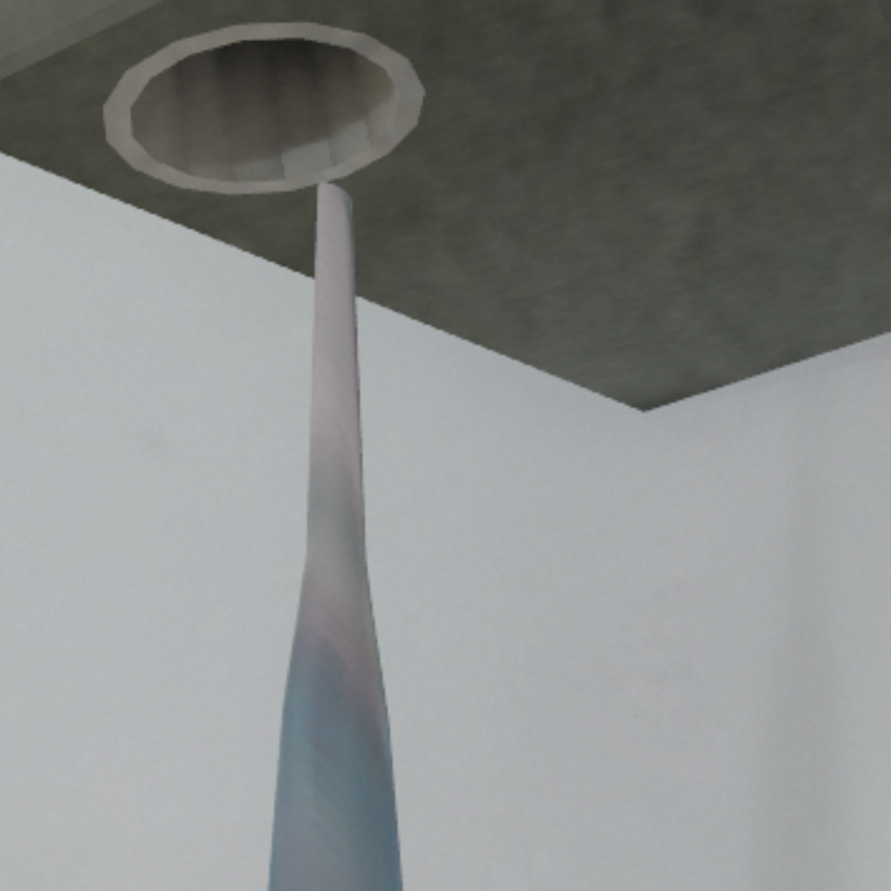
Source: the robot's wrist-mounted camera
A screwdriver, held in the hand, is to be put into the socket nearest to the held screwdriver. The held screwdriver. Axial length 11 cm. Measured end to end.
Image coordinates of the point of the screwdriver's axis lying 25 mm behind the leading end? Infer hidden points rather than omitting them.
x=334, y=800
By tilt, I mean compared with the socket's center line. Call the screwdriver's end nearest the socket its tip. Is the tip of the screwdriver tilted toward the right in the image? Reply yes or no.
yes
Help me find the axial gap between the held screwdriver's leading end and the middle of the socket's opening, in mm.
4.2 mm
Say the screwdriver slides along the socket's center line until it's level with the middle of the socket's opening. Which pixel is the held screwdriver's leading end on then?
x=317, y=90
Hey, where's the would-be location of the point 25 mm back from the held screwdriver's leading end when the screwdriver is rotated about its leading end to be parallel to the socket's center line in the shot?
x=439, y=790
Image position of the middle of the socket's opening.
x=266, y=115
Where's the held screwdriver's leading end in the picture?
x=335, y=193
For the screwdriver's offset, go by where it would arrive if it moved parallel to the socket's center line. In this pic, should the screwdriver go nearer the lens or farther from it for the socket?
Farther
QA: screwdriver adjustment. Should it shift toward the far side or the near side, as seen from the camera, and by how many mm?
Far side, 1.4 mm
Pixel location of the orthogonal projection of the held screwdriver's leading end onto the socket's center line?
x=284, y=217
